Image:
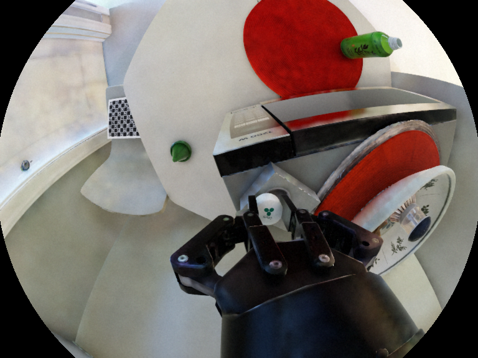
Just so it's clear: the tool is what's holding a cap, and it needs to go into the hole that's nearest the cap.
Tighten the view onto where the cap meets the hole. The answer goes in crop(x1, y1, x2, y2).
crop(200, 150, 300, 250)
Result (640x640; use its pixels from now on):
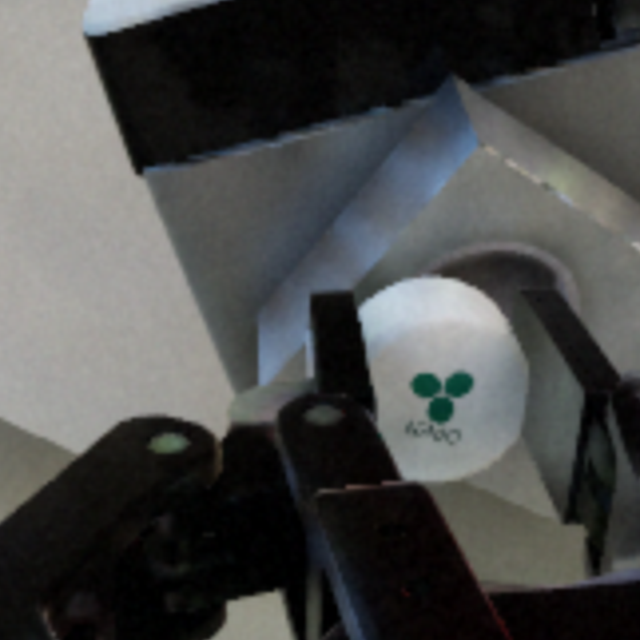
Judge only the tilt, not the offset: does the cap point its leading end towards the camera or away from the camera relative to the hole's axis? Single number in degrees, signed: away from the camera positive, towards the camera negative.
15
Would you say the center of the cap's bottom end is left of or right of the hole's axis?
Left
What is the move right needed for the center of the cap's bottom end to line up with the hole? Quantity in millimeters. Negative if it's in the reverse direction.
12
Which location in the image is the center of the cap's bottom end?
(424, 357)
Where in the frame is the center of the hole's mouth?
(485, 321)
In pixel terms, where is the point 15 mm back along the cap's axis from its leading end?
(439, 398)
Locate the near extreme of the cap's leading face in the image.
(401, 278)
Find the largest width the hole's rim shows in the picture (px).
174 px
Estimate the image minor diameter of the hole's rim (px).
130 px
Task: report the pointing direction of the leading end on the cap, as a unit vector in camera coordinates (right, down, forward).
[-0.01, -0.28, 0.96]
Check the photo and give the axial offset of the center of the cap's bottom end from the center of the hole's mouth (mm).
9 mm
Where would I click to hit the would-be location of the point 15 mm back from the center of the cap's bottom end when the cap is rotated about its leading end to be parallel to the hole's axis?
(437, 419)
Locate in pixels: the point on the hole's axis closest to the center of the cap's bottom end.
(494, 354)
